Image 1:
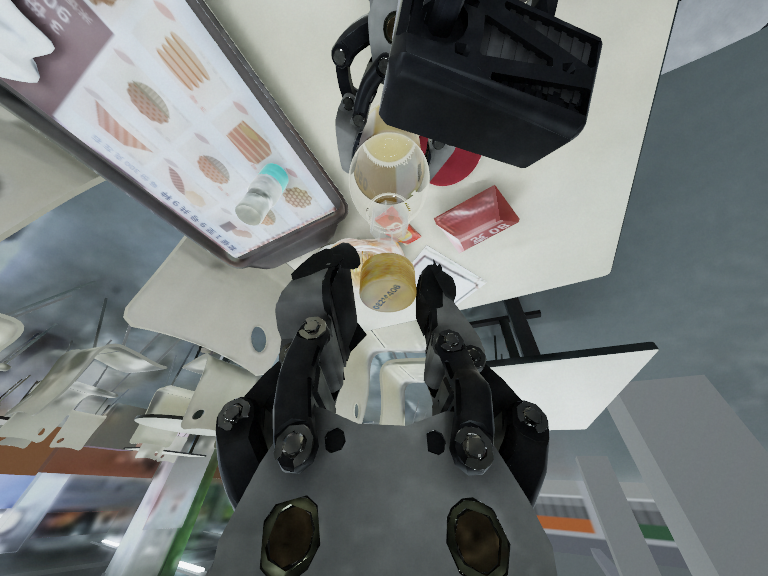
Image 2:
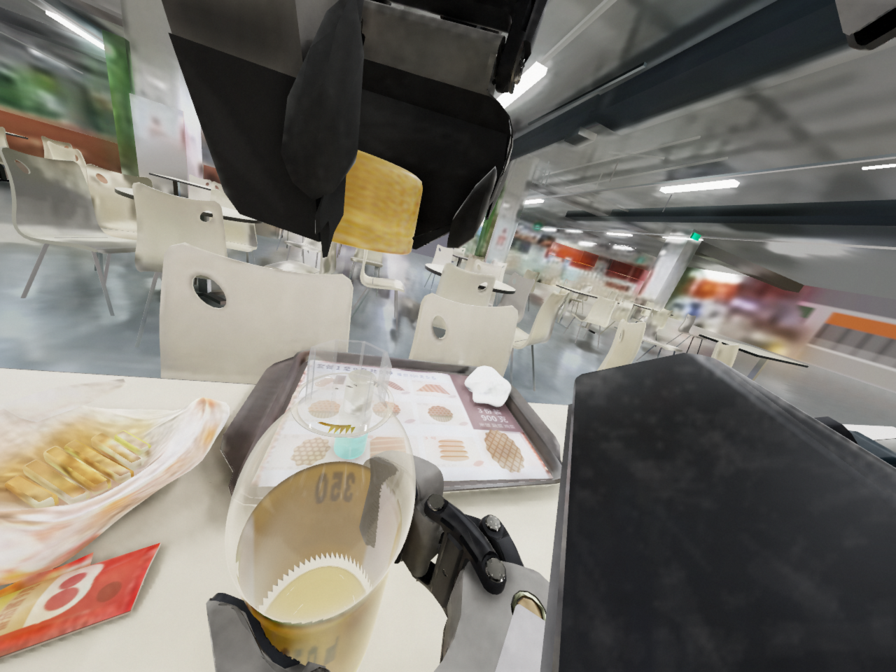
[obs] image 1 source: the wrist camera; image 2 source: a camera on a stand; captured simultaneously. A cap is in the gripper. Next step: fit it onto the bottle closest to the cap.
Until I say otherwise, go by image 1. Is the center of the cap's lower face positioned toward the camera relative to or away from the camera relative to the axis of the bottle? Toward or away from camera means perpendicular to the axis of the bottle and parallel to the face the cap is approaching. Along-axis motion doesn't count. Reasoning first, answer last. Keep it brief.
Image 1: leading end at [387, 272], bottle at [388, 229]
Image 2: leading end at [353, 238], bottle at [352, 356]
Let g be the gap along the axis, d the offset away from image 1's camera, and s the offset to the right in image 1
s ≈ -0.2 mm
In image 1 it looks 22.7 mm out along the axis: 0.59 g + 0.81 d = 22.7
In image 2 it looks 29.5 mm out along the axis: 0.87 g + 0.23 d - 0.43 s = 29.5
Solving: g = 32.7 mm, d = 4.2 mm
So: away
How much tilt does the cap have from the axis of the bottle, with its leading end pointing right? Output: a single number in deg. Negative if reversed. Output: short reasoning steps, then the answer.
Leading end at [387, 272]
10 mm back along its center line: [387, 286]
If it were straight, that would be at [387, 286]
The difference has a component of 0.4 px right
At about 1.95 px/mm, that's 0.4 / 1.95 = 0.2 mm
Its back end leans asin(0.2 / 10) = 1° that way, so its leading end points left
So: -1
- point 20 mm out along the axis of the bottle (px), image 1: [388, 251]
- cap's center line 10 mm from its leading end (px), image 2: [359, 195]
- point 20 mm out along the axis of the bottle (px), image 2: [362, 291]
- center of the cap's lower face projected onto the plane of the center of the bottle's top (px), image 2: [339, 351]
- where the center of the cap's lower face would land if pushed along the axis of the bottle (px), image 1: [388, 235]
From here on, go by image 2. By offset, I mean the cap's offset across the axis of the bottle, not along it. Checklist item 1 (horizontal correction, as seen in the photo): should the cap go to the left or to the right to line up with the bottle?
Right
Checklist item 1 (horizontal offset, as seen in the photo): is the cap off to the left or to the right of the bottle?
Left
